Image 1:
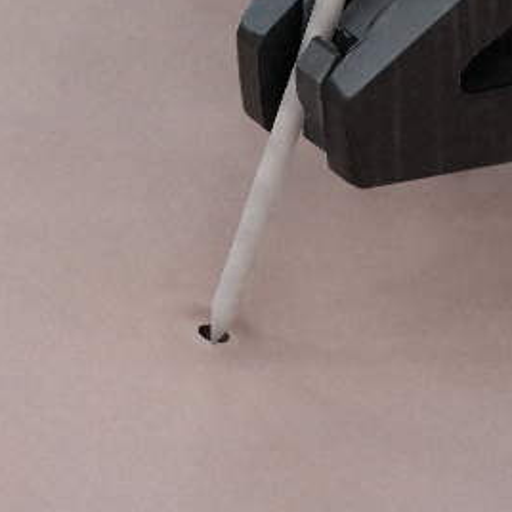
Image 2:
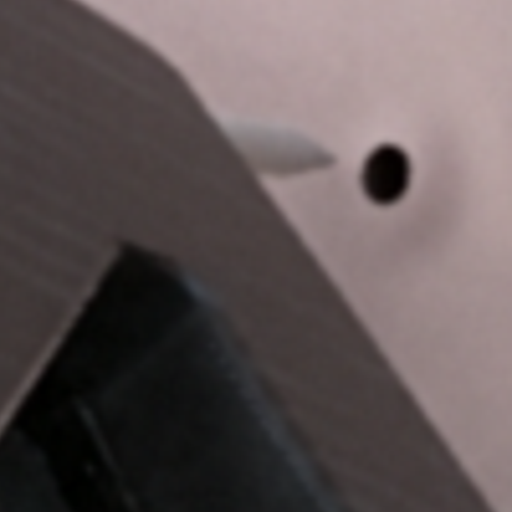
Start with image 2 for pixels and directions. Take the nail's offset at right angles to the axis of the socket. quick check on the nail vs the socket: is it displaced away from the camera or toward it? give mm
away from the camera, 2.3 mm
